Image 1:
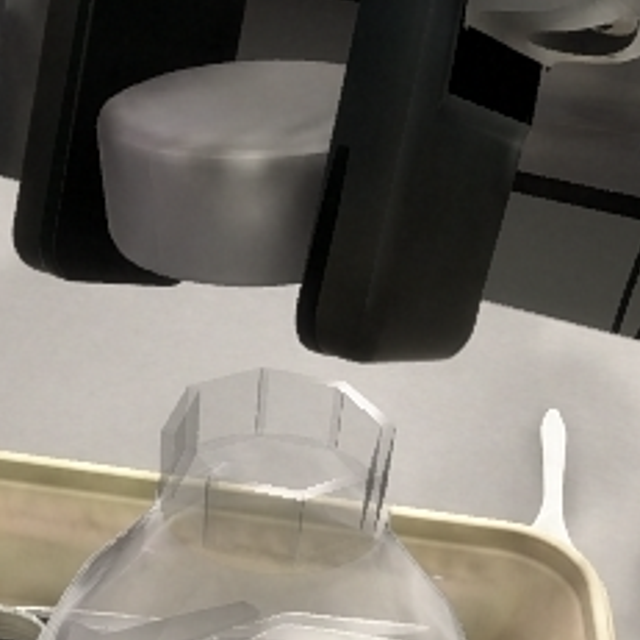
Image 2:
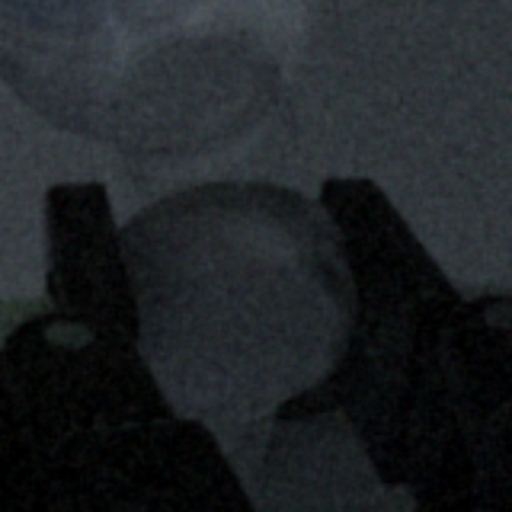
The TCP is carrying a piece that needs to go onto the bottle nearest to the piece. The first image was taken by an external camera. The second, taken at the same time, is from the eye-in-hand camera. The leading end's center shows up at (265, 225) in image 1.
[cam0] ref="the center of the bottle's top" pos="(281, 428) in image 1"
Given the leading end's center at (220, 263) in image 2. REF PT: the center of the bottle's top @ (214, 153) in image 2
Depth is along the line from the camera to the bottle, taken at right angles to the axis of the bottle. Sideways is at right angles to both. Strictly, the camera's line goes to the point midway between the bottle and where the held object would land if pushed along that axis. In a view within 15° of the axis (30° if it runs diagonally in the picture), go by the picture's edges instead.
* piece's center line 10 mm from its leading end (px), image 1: (260, 122)
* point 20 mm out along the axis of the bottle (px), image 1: (297, 248)
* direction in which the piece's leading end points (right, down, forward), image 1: [0.03, 0.86, 0.52]
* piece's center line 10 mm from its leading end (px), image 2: (232, 330)
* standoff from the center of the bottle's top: 20.4 mm
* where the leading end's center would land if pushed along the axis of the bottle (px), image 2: (180, 148)
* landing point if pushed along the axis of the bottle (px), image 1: (251, 405)

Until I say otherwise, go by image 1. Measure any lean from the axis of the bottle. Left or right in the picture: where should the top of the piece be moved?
Right

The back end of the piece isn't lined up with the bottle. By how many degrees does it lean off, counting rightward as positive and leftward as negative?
-6.5°

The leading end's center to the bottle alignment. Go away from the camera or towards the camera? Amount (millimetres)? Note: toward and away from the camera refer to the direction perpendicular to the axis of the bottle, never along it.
towards, 3.8 mm

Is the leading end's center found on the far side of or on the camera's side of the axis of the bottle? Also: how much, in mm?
far side, 3.8 mm

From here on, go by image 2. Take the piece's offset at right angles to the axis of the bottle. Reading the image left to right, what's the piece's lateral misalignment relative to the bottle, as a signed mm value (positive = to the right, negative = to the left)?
-4.0 mm

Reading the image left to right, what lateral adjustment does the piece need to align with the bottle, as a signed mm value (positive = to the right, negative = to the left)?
+4.0 mm
